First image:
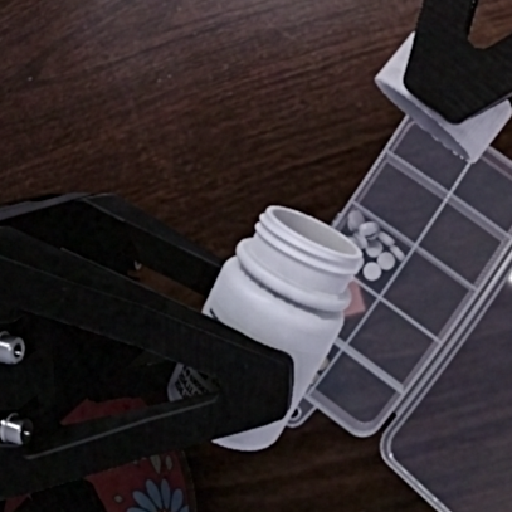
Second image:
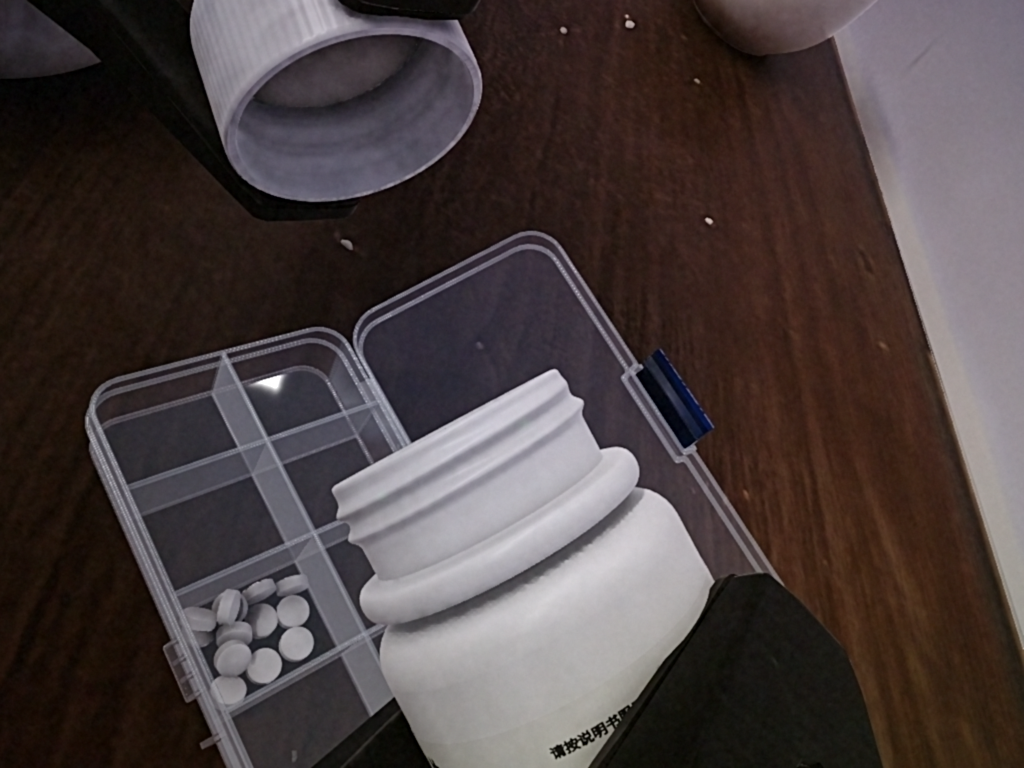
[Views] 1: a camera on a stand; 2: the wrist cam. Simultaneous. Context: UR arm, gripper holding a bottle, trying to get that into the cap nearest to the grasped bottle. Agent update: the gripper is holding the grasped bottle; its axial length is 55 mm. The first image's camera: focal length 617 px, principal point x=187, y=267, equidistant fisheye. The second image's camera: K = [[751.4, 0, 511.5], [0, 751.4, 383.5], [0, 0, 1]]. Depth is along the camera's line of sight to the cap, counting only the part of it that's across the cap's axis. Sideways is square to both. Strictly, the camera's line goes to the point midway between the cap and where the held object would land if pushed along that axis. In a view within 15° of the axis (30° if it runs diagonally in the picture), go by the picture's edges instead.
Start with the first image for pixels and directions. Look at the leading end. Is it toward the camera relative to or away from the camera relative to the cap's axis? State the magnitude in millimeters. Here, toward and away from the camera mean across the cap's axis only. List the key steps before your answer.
The first image: leading end at x=315, y=230, cap at x=424, y=120
The second image: leading end at x=446, y=426, cap at x=360, y=126
Let g be the gap along the axis, d the offset away from the first image's camera, and s the offset to the right in the first image
s ≈ -3.2 mm
In the first image it looks 35.8 mm out along the axis: 0.99 g + 0.12 d = 35.8
In the second image it looks -2.7 mm across the axis (right is positive): -0.65 d + 0.76 s = -2.7
Solving: g = 36.1 mm, d = 0.4 mm
Final answer: Away, 0.4 mm
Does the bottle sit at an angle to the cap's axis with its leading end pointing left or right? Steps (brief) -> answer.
Leading end at x=315, y=230
20 mm back along its center line: x=279, y=302
If it were straight, that would be at x=262, y=293
The difference has a component of 19.0 px right
At about 4.12 px/mm, that's 19.0 / 4.12 = 4.6 mm
Its rear end leans asin(4.6 / 20) = 13° that way, so its leading end points left
Final answer: Left
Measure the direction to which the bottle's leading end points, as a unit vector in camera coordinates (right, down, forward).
[0.38, -0.86, -0.35]
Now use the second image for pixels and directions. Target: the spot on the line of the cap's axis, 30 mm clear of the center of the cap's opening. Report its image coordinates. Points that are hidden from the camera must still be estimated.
x=453, y=366
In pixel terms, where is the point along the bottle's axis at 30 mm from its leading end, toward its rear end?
x=588, y=692
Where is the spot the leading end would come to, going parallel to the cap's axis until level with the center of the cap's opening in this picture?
x=333, y=126
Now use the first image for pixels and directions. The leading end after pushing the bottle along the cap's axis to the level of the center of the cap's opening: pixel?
x=413, y=112
